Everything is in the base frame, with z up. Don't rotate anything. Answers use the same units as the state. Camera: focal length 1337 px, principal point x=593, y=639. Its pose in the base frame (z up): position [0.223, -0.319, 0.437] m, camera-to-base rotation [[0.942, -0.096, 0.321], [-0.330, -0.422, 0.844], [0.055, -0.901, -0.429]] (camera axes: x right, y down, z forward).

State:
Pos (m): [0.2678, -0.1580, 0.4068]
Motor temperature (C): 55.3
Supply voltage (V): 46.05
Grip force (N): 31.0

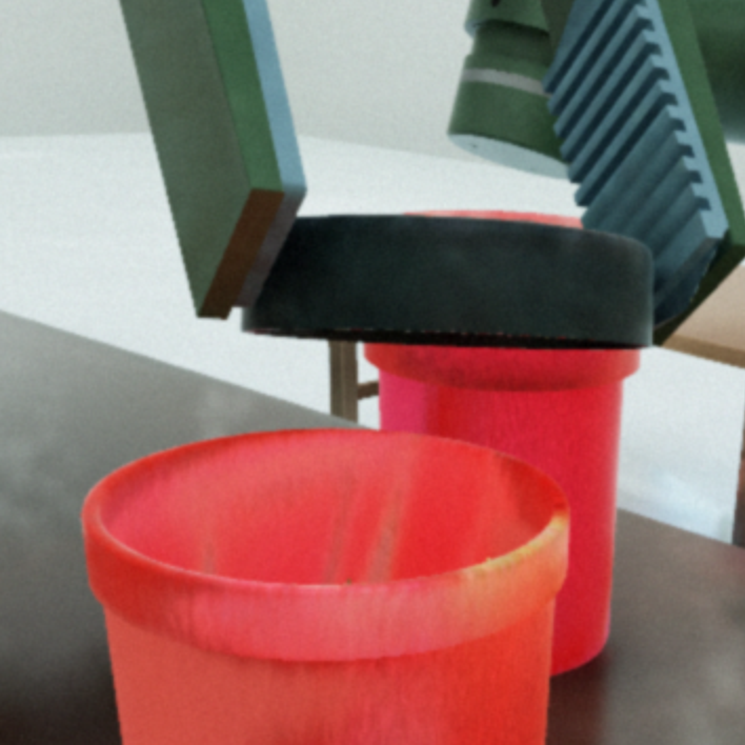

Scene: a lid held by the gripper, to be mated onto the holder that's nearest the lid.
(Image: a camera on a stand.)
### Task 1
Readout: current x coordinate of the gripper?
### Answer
0.2678

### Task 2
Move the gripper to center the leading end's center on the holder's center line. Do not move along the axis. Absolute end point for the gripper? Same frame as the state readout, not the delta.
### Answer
[0.2471, -0.1909, 0.4068]

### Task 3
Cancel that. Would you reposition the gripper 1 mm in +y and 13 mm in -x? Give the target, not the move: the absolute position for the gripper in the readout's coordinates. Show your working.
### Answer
Now at [0.2678, -0.1580, 0.4068]
Move by [-0.0130, 0.0010, 0.0000]
x: 0.2678 - 0.0130 = 0.2548
y: -0.1580 + 0.0010 = -0.1570
z: 0.4068 + 0.0000 = 0.4068
Final answer: [0.2548, -0.1570, 0.4068]
